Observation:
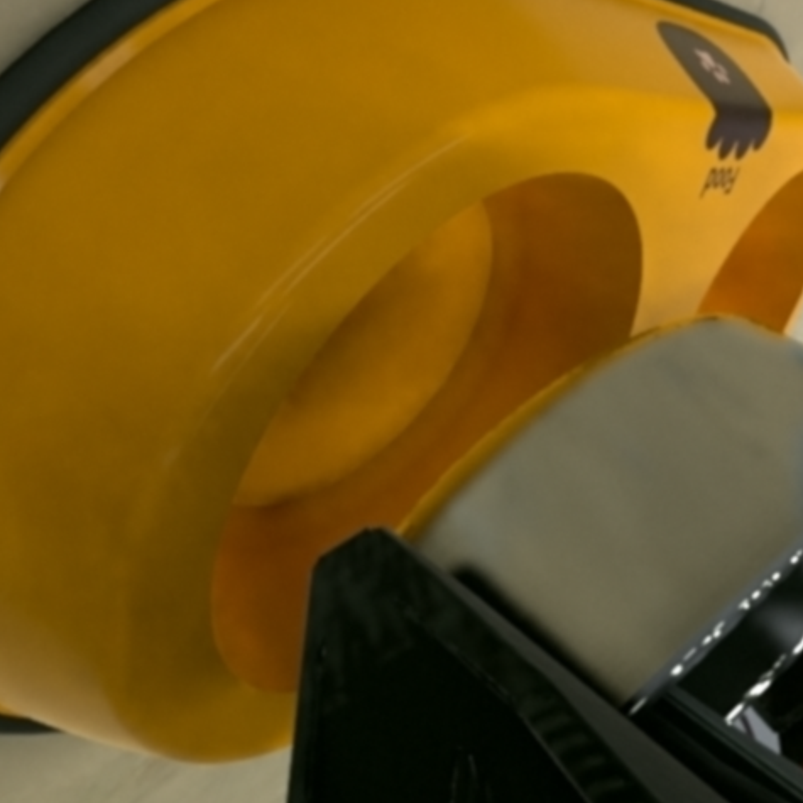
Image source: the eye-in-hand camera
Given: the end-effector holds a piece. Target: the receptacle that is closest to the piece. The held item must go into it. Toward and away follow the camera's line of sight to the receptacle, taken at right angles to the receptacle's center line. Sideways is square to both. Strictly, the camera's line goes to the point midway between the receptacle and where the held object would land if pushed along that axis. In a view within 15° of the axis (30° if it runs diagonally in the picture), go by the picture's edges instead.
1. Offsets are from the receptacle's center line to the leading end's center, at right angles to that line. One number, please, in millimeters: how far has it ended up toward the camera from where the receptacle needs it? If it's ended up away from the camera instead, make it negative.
+10.9 mm
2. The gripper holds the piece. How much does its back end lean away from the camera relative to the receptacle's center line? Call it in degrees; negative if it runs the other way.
0
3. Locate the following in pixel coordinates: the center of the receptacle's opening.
(476,430)
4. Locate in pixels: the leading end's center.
(562,499)
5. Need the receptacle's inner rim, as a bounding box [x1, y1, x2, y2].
[212, 172, 642, 689]
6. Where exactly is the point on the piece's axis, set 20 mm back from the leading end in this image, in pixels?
(629,587)
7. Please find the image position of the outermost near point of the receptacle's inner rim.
(339,321)
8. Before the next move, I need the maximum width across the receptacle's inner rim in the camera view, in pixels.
616
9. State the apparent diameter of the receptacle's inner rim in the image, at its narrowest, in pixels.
271
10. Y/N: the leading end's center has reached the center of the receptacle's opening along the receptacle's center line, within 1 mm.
no
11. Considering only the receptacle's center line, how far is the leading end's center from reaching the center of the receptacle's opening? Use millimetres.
29.3 mm
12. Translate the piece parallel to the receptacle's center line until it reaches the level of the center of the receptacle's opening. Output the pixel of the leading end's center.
(458,416)
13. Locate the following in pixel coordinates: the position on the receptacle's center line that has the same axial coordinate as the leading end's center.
(576,510)
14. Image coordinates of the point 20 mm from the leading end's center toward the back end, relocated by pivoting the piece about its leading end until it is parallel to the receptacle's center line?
(646,566)
